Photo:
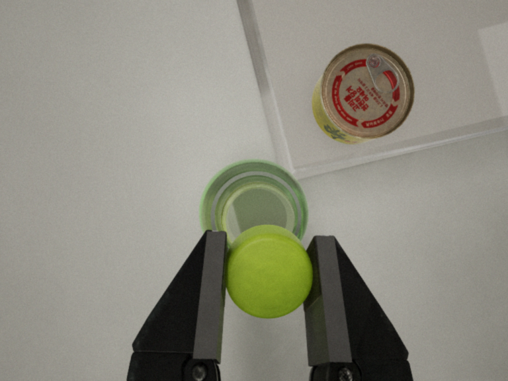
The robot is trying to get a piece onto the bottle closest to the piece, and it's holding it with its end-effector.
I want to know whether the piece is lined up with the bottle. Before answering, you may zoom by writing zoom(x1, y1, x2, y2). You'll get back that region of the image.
zoom(100, 91, 390, 381)
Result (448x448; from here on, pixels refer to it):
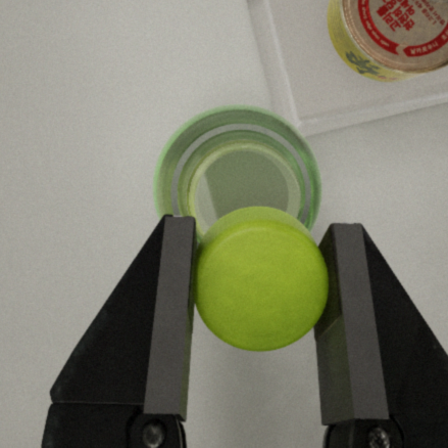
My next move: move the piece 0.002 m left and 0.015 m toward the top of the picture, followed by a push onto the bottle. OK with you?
No. Swing the piece's back end 8° toward the top of the picture, pivoting on its leading end. Then make that move, and slide it straight on.
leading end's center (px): (257, 267)
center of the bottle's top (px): (247, 202)
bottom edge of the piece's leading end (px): (256, 327)
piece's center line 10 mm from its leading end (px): (260, 285)
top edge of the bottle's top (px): (247, 149)
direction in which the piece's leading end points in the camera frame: [-0.03, -0.12, 0.99]
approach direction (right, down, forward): [-0.04, 0.01, 1.00]
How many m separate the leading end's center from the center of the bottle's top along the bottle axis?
Unclear from nearly end-on: roughly 0.000 to 0.005 m. A side view would settle it.
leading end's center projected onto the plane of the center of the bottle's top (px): (256, 265)
